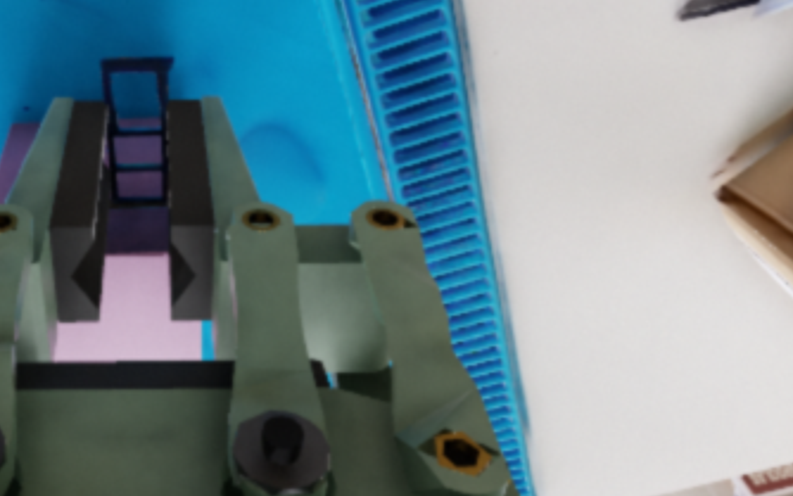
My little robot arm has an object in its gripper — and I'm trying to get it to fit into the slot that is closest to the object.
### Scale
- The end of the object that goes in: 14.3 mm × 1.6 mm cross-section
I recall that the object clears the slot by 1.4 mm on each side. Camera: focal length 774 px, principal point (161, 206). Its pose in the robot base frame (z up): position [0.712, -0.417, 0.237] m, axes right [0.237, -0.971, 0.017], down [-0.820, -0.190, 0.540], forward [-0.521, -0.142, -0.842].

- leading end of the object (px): (141, 201)
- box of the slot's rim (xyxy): [106, 196, 177, 209]
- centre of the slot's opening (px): (141, 202)
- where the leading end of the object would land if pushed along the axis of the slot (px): (141, 208)

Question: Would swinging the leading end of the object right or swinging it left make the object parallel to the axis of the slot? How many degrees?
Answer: left, 0.3 deg

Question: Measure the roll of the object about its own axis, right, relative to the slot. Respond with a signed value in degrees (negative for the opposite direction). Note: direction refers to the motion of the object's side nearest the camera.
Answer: -1.6

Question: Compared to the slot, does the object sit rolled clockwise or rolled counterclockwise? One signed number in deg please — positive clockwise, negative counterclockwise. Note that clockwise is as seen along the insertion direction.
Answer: 1.6

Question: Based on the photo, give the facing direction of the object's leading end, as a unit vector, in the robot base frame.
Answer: [-0.96, -0.27, -0.07]
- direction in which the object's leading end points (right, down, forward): [0.04, 0.80, 0.59]

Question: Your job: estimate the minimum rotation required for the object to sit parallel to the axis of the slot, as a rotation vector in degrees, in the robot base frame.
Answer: [-1, 4, 0]
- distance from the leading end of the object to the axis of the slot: 2.4 mm
